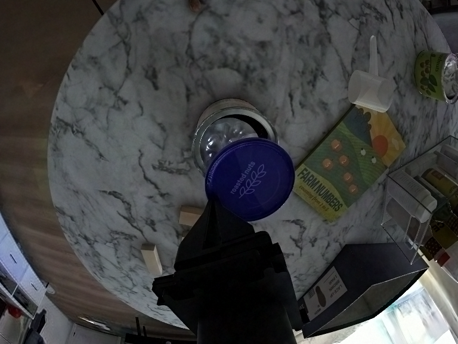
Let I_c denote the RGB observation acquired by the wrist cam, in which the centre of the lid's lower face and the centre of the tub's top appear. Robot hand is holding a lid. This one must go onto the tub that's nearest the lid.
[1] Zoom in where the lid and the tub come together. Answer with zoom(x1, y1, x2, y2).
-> zoom(100, 80, 320, 300)
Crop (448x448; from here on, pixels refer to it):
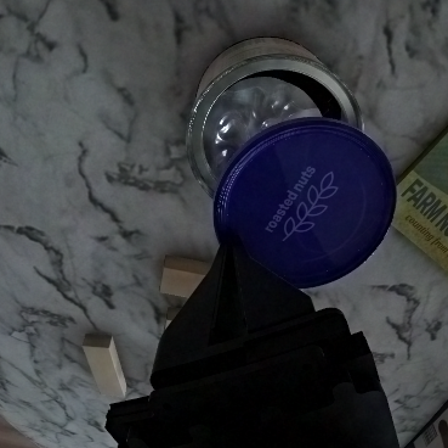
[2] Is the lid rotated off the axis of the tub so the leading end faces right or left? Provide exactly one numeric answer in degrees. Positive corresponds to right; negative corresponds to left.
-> -4
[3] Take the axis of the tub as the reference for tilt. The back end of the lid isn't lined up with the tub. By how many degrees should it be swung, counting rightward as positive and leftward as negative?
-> -4°
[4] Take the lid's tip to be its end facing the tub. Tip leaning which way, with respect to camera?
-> Away from the camera.
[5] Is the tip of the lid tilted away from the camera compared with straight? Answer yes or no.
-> yes
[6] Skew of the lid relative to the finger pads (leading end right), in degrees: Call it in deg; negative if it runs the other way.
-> -1
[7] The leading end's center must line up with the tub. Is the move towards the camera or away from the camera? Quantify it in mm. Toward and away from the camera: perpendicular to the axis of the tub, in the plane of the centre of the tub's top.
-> 29.0 mm towards
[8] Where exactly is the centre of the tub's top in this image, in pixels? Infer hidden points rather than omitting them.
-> (277, 144)
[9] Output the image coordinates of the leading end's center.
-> (306, 207)
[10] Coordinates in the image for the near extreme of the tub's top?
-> (249, 57)
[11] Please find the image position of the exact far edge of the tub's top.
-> (300, 217)
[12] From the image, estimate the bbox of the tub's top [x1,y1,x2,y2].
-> [186, 53, 364, 220]
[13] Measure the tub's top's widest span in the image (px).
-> 179
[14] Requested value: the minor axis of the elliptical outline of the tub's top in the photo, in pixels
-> 164
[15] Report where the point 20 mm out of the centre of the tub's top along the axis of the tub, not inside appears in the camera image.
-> (282, 161)
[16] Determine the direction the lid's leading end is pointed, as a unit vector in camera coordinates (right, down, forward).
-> [-0.13, -0.41, 0.90]
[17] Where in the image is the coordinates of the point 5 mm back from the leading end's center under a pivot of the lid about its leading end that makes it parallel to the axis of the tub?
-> (308, 212)
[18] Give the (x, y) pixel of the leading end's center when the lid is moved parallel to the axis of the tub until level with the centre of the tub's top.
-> (301, 193)
